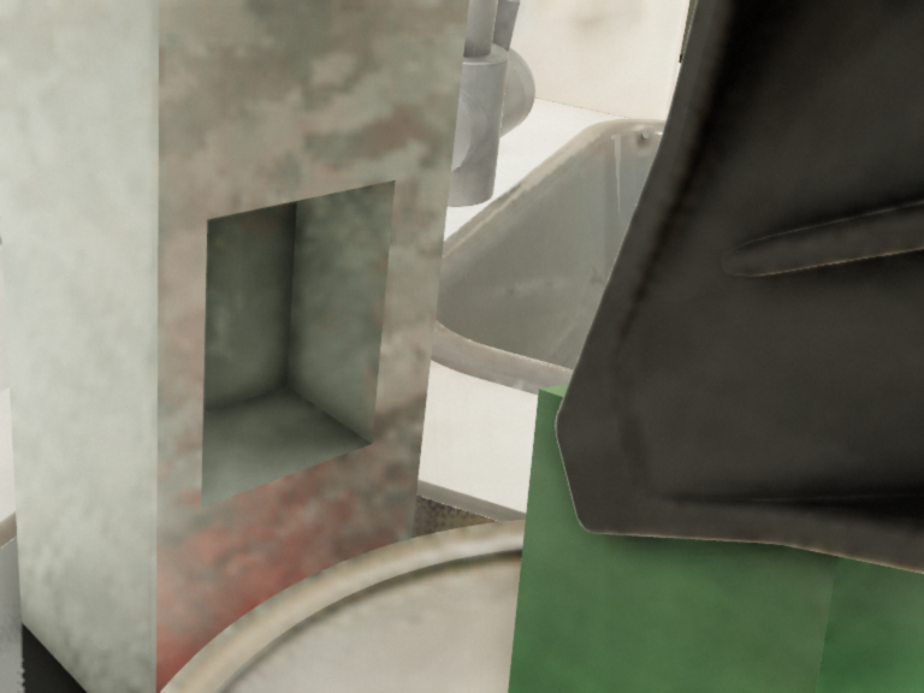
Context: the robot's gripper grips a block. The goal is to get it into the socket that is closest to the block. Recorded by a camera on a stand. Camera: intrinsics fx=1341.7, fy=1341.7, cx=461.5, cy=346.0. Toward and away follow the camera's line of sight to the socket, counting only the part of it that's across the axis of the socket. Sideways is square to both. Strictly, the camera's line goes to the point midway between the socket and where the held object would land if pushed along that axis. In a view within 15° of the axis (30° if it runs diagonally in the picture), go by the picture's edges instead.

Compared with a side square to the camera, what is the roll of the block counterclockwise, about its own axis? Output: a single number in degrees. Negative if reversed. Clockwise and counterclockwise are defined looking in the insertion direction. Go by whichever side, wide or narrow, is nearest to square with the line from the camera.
+26

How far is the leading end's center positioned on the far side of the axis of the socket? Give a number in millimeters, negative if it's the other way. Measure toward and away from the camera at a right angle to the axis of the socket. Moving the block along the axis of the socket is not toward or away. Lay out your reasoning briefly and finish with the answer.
Leading end at (602, 536), socket at (298, 343)
Gap along the axis ≈ 57.1 mm
Pushed straight in, it lands at (299, 342)
Its miss has a component of 0.7 px away from the camera
Scale that way ≈ 4.96 px/mm
Offset = 0.7 / 4.96 = 0.1 mm
So: +0.1

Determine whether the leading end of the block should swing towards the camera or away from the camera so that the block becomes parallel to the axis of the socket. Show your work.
If it were straight, the block would be seen about 61° from end-on
It's seen about 54° from end-on
Its back end leans 61 - 54 = 7° towards the camera, so its leading end points away from the camera
So: Towards

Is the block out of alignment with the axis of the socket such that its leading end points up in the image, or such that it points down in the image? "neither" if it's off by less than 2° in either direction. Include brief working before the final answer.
Leading end at (602, 536)
30 mm back along its center line: (829, 635)
If it were straight, that would be at (823, 678)
The difference has a component of 38.4 px up in the image
At about 10.0 px/mm, that's 38.4 / 10.0 = 3.8 mm
Its back end leans asin(3.8 / 30) = 7° that way, so its leading end points down in the image
So: Down

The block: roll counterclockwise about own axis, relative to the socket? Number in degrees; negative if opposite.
-8

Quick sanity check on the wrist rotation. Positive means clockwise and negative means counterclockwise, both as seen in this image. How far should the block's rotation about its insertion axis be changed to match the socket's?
-8°

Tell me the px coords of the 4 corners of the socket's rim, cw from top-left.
(207, 219), (395, 180), (372, 443), (201, 507)

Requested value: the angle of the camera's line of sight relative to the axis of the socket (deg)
46°

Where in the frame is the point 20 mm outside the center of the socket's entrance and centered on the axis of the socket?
(390, 402)
